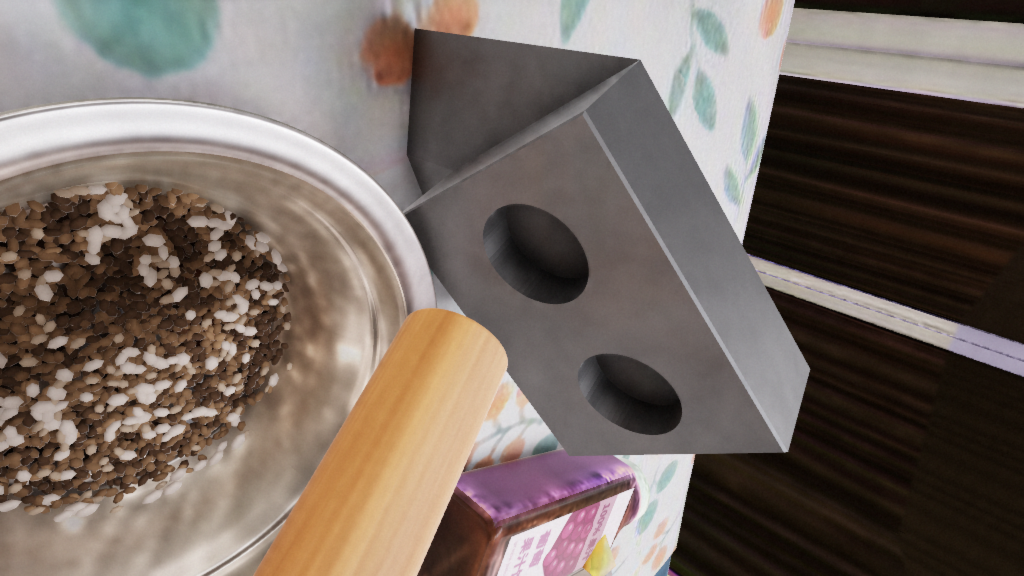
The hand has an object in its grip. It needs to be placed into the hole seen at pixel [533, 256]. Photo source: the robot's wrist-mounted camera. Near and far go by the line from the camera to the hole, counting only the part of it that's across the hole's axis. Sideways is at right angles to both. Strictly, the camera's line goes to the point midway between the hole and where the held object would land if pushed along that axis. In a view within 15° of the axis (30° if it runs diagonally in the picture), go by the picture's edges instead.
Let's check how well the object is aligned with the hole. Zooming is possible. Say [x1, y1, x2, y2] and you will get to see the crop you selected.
[190, 6, 760, 576]
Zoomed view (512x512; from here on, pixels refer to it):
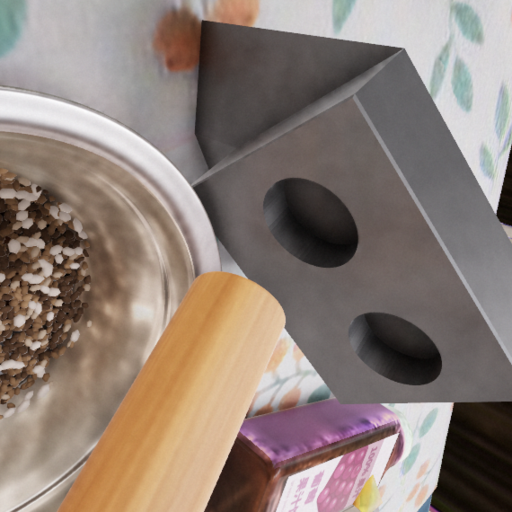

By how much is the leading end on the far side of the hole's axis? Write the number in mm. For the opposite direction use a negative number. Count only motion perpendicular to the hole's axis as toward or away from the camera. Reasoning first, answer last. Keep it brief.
Leading end at [239, 302], hole at [308, 225]
Gap along the axis ≈ 20.1 mm
Pushed straight in, it lands at [278, 258]
Its miss has a component of 44.7 px farther from the camera
Scale that way ≈ 2.38 px/mm
Offset = 44.7 / 2.38 = 18.8 mm
=> 18.8

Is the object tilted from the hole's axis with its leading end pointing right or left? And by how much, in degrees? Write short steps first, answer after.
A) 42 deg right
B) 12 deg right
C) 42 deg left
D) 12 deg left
Leading end at [239, 302]
50 mm back along its center line: [144, 488]
If it were straight, that would be at [102, 458]
The difference has a component of 51.2 px right
At about 4.84 px/mm, that's 51.2 / 4.84 = 10.6 mm
Its tail end leans asin(10.6 / 50) = 12° that way, so its leading end points left
=> D

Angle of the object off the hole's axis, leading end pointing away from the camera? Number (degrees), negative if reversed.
-1
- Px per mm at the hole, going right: 3.8
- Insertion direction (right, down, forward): [0.50, -0.58, 0.64]
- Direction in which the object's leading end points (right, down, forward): [0.34, -0.72, 0.61]
